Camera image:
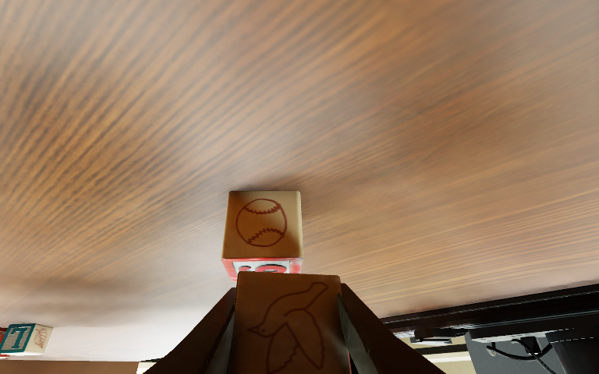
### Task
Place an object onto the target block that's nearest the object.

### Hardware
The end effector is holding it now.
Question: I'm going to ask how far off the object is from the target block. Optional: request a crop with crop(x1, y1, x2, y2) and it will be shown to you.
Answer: crop(170, 144, 400, 374)
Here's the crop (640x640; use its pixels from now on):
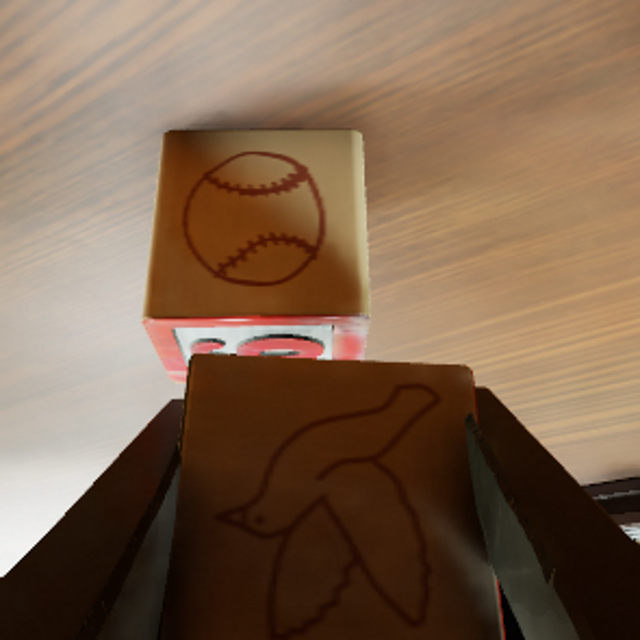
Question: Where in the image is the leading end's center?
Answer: (318, 405)
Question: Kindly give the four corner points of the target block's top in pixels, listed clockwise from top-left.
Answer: (136, 320), (372, 315), (361, 380), (170, 385)
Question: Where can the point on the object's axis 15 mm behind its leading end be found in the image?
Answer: (316, 542)
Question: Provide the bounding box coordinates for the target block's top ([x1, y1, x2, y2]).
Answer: [136, 315, 372, 385]
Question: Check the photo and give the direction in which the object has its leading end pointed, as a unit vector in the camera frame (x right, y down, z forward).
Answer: [-0.03, -0.76, 0.65]
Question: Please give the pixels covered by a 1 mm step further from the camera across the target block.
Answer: 2.2
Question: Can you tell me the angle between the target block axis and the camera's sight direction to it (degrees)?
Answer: 72
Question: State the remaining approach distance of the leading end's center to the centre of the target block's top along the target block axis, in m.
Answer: 0.0114 m
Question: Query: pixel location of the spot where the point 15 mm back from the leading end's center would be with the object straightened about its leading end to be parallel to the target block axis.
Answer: (319, 545)
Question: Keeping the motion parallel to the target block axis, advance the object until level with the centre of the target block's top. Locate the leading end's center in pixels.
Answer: (317, 314)
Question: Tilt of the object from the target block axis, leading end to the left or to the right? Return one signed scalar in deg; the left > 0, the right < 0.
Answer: -1
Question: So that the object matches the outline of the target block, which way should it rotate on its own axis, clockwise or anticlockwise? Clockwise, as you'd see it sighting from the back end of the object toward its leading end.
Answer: Anticlockwise
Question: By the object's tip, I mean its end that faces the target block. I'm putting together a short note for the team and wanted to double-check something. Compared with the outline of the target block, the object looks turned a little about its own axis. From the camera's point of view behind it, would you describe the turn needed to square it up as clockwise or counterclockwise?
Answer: Counterclockwise
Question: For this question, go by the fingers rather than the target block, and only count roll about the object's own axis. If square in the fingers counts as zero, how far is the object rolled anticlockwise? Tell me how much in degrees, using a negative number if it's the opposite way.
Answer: -8
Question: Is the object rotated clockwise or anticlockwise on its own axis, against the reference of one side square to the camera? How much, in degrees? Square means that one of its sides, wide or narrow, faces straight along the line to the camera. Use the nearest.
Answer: 7° clockwise
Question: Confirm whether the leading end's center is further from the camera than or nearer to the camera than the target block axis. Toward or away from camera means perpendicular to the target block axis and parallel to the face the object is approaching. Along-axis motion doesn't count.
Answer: Nearer
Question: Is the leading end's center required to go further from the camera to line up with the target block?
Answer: Yes
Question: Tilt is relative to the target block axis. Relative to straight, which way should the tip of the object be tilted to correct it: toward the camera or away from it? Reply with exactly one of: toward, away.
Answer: toward
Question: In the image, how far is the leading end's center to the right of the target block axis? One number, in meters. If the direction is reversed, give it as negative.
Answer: 0.0074
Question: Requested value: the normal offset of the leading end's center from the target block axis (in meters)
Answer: 0.0176
